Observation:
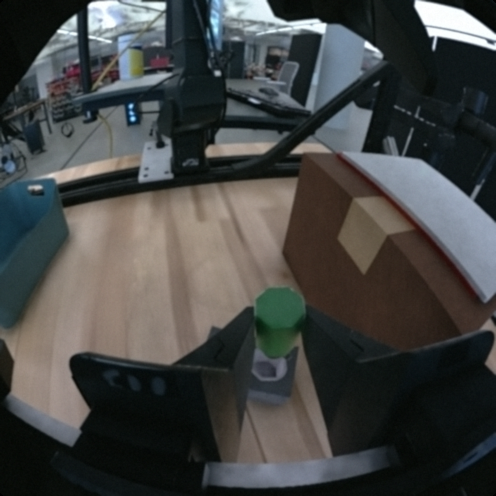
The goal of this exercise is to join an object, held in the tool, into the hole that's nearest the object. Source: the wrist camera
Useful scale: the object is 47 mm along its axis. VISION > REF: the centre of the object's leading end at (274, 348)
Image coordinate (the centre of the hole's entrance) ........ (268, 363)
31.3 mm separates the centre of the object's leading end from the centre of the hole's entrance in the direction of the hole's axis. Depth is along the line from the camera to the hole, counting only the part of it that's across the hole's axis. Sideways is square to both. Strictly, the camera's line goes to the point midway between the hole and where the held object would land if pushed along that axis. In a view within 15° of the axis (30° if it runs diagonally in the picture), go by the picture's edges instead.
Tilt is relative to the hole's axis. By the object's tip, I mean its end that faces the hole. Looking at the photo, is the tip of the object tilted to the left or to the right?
To the right.
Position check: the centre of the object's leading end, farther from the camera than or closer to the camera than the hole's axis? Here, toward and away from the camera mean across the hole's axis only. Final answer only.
Closer
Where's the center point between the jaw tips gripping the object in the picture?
(277, 316)
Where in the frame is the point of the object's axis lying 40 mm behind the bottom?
(278, 314)
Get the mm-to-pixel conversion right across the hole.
1.5
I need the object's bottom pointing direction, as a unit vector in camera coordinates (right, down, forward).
[0.04, 0.71, 0.70]
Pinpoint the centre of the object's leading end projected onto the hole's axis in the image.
(275, 346)
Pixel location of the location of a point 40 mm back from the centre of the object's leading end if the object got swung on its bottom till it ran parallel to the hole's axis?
(289, 314)
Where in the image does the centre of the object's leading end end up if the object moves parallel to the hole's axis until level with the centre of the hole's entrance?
(266, 365)
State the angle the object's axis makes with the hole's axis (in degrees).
6 degrees
